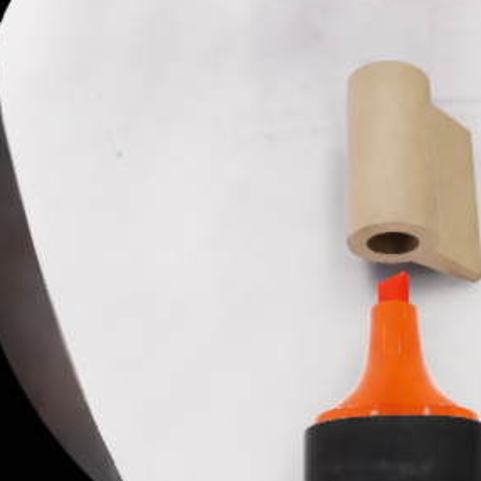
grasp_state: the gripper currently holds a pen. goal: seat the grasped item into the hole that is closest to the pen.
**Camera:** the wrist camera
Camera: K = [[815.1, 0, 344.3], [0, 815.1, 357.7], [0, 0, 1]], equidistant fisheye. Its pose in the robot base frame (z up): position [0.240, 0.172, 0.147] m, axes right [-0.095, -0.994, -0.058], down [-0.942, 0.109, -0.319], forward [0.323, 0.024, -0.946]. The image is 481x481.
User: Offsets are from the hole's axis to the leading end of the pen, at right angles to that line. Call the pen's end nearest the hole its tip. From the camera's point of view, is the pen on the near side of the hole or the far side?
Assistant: The near side.
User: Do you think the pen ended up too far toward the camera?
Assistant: Yes
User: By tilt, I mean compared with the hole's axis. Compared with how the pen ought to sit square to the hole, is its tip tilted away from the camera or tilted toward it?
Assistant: Away from the camera
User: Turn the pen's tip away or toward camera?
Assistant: toward
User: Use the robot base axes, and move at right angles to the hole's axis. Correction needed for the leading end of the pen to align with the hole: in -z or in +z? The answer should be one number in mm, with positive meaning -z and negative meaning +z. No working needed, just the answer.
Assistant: 6
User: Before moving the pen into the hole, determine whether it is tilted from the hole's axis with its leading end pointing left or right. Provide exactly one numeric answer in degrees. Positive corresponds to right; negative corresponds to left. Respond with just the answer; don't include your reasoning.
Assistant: 0
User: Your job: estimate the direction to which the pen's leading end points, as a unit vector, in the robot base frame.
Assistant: [0.99, -0.09, -0.11]
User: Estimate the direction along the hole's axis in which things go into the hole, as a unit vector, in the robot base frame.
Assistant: [1.00, -0.09, 0.00]
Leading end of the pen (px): x=394, y=274
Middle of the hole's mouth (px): x=393, y=243
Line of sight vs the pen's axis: 59°
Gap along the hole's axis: 9 mm
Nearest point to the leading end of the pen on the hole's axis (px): x=394, y=290
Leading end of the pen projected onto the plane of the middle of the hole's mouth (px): x=392, y=226
